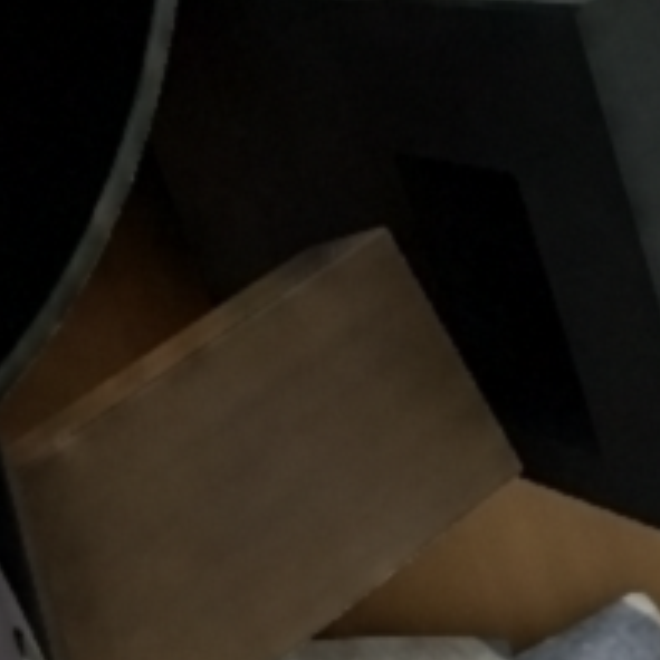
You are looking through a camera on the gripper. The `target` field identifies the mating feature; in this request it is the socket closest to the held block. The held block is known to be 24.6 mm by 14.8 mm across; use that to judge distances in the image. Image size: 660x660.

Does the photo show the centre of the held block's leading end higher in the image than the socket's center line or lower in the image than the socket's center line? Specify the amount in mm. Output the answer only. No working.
0.2 mm lower
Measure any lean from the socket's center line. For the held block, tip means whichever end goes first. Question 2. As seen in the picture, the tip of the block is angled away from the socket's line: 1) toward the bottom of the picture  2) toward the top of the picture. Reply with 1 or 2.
2
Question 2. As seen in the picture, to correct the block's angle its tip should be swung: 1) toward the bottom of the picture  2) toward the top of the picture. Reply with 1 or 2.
1
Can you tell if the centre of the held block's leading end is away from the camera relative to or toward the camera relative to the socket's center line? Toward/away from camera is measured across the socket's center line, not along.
Away
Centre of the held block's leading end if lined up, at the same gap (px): (436, 339)
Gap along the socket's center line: 6.9 mm
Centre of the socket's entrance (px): (496, 302)
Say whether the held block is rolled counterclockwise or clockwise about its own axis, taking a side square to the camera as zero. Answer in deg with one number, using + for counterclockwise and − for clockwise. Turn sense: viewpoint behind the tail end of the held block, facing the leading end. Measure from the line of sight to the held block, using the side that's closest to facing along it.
-13
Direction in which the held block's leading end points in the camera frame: [0.74, -0.48, 0.47]
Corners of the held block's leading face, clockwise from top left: (309, 245), (387, 223), (528, 470), (441, 475)
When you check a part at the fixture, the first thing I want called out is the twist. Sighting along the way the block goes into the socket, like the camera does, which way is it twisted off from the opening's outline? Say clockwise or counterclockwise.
counterclockwise
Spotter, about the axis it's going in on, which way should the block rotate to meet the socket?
Clockwise
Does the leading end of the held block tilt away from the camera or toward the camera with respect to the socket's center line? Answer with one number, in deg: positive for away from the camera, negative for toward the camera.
+1
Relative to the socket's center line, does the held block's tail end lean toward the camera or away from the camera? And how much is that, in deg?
1 degree toward
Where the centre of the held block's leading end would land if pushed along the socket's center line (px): (474, 317)
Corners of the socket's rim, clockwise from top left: (391, 151), (514, 173), (603, 457), (479, 414)
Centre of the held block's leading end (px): (415, 354)
